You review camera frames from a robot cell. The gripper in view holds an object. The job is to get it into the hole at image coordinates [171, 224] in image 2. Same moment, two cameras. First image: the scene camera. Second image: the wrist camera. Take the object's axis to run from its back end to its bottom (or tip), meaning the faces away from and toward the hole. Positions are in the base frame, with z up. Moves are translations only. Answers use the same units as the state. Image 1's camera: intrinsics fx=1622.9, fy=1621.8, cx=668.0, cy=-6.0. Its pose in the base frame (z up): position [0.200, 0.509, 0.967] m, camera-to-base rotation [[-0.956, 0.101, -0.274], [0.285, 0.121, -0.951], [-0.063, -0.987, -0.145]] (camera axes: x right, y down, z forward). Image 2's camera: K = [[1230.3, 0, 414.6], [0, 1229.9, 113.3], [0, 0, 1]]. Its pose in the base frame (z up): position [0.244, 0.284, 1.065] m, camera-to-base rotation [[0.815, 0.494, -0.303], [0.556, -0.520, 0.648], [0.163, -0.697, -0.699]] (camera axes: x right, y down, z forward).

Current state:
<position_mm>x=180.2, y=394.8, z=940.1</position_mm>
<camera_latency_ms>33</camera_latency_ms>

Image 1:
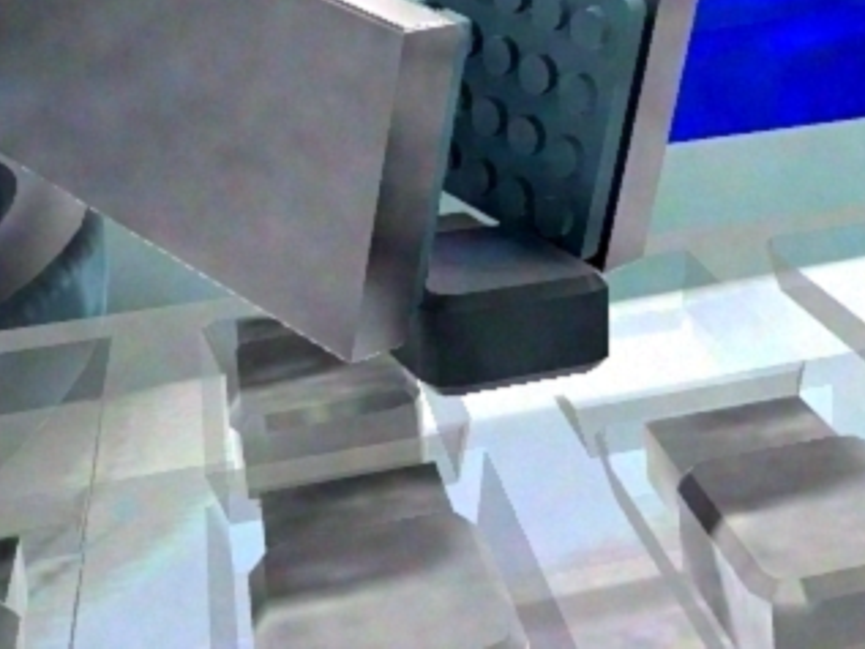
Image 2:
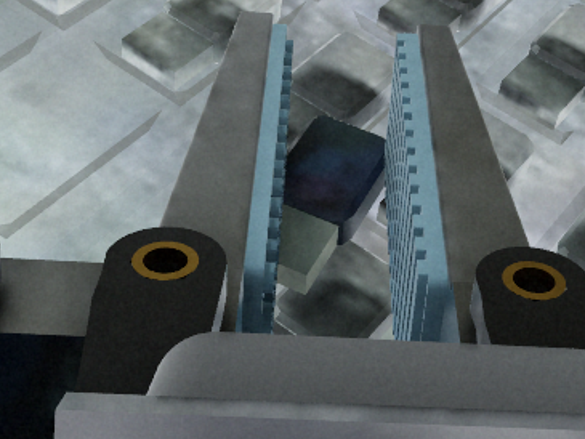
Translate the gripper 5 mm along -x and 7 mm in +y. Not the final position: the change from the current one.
x=-5.0, y=7.0, z=0.0
